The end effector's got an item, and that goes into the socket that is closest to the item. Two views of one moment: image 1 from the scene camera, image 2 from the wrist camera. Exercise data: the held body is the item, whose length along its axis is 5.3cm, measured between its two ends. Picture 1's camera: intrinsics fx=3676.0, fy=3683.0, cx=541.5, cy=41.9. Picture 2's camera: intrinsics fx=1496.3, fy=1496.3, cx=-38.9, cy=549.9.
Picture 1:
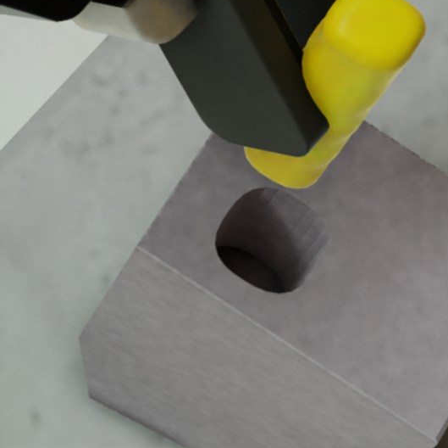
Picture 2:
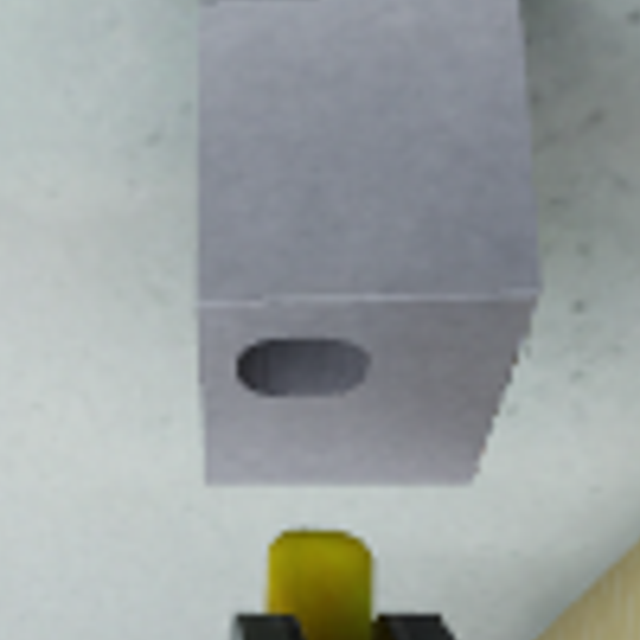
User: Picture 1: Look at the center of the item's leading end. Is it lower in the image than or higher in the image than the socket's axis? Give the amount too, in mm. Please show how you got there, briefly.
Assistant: Leading end at [286, 152], socket at [272, 240]
Gap along the axis ≈ 25.9 mm
Pushed straight in, it lands at [245, 211]
Its miss has a component of 25.9 px toward the top of the picture
Scale that way ≈ 6.07 px/mm
Offset = 25.9 / 6.07 = 4.3 mm
Answer: 4.3 mm higher
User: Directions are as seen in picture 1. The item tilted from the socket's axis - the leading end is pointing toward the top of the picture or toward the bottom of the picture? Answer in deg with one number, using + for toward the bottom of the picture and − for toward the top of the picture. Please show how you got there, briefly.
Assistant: Leading end at [286, 152]
50 mm back along its center line: [374, 27]
If it were straight, that would be at [377, 21]
The difference has a component of 6.1 px toward the bottom of the picture
At about 6.7 px/mm, that's 6.1 / 6.7 = 0.9 mm
Its rear end leans asin(0.9 / 50) = 1° that way, so its leading end points toward the top of the picture
Answer: -1
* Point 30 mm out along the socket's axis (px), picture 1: [322, 172]
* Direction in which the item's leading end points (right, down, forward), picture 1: [-0.30, 0.37, 0.88]
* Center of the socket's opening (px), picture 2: [301, 368]
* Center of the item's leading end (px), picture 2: [320, 539]
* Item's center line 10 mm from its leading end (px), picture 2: [319, 619]
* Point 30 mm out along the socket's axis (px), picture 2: [304, 588]
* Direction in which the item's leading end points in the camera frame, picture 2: [0.09, -0.93, 0.35]
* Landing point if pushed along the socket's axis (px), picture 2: [316, 346]
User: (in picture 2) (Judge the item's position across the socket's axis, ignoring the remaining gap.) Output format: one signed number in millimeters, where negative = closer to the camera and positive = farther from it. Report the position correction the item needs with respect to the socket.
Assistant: 5.9
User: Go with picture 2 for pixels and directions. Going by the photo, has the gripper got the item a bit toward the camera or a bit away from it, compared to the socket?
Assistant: A bit toward the camera, 5.9 mm.
